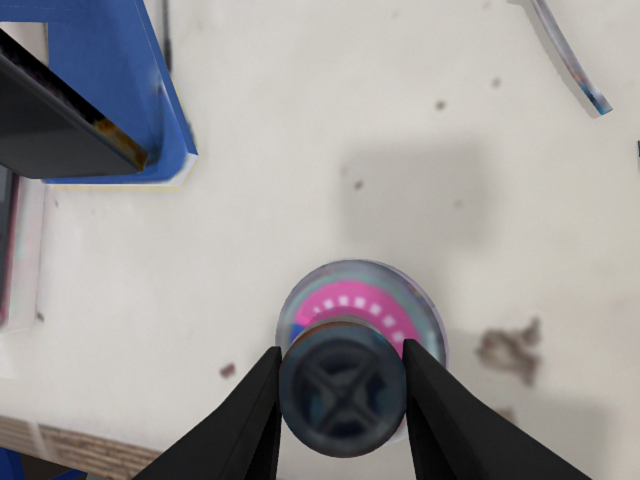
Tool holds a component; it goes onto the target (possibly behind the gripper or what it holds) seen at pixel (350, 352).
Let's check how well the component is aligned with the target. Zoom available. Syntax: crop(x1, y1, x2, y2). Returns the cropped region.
crop(180, 150, 510, 480)
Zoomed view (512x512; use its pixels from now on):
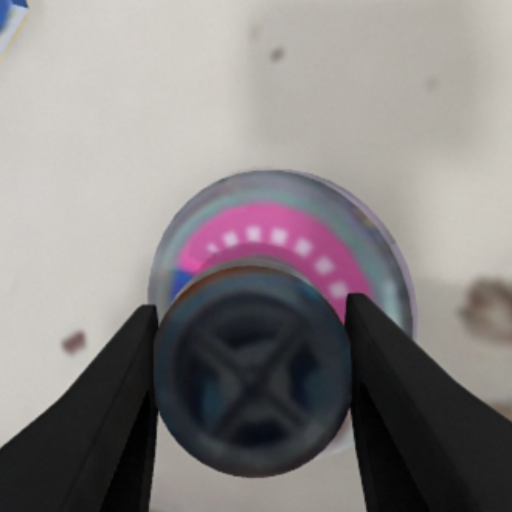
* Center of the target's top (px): (265, 314)
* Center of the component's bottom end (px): (251, 355)
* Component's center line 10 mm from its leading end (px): (251, 372)
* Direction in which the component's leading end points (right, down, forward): [0.04, 0.04, 1.00]
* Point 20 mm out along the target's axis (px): (222, 343)
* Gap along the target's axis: 8.1 mm
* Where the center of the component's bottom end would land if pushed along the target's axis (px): (266, 343)
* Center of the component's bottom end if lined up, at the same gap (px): (249, 325)
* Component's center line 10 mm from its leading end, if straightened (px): (228, 372)
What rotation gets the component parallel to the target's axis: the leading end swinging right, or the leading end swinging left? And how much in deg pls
Right, 23.6 degrees
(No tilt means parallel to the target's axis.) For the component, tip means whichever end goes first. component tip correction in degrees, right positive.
23.6
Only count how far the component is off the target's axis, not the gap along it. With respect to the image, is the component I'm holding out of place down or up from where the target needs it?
down
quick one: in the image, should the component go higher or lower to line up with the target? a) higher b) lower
a
